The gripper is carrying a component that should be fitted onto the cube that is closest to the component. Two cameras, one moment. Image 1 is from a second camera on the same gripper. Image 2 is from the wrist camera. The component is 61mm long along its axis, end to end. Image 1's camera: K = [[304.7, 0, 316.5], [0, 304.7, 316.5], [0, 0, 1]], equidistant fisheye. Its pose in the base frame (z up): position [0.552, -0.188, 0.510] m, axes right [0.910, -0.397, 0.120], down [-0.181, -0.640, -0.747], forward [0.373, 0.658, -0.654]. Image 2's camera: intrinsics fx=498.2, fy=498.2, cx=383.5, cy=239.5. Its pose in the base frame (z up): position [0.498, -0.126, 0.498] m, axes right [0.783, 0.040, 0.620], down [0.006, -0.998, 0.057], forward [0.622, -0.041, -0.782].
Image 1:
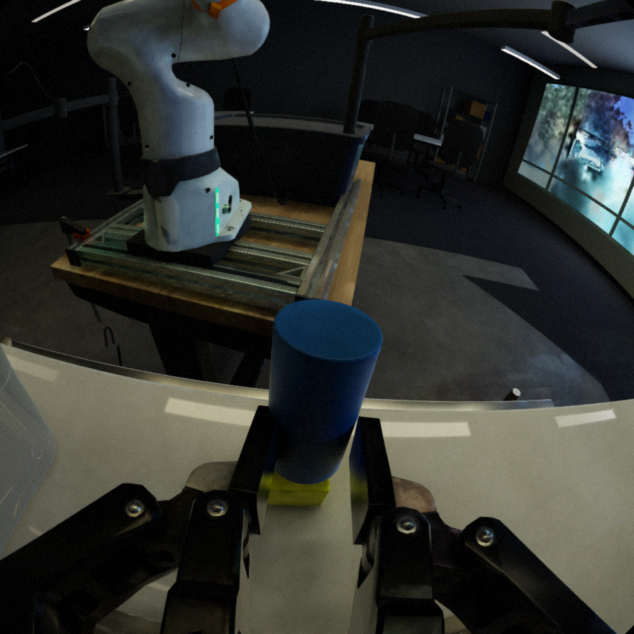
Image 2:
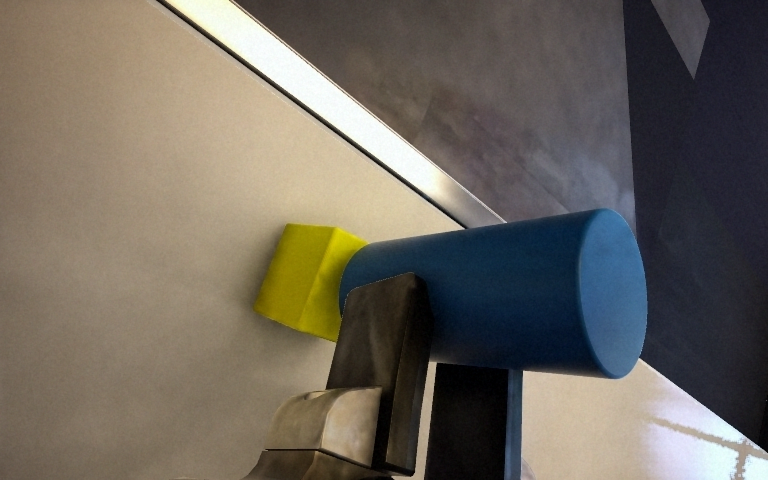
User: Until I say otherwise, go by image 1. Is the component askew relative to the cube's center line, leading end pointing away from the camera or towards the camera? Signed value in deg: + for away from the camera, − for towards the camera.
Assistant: -10.3
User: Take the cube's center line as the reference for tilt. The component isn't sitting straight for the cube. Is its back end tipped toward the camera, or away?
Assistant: Away
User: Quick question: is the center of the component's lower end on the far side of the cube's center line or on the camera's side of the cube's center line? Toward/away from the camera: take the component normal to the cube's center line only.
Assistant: Far side
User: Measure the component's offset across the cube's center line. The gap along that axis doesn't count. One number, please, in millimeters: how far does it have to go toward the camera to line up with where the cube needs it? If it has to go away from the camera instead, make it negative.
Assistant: +1.4 mm
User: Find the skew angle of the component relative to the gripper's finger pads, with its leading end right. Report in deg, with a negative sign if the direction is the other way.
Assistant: -3.1
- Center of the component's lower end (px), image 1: (304, 452)
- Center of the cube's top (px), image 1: (294, 459)
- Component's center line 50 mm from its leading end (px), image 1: (325, 356)
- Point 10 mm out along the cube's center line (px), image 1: (296, 449)
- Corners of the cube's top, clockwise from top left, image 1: (262, 427), (327, 430), (330, 491), (258, 489)
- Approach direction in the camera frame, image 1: [-0.12, 0.75, 0.65]
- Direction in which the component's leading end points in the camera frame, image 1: [-0.15, 0.85, 0.51]
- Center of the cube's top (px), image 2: (358, 294)
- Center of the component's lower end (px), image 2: (382, 298)
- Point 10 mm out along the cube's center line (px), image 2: (381, 299)
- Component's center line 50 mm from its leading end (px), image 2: (561, 295)
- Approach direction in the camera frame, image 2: [-0.62, -0.06, 0.78]
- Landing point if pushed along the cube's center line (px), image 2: (369, 295)
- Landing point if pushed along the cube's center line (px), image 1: (303, 457)
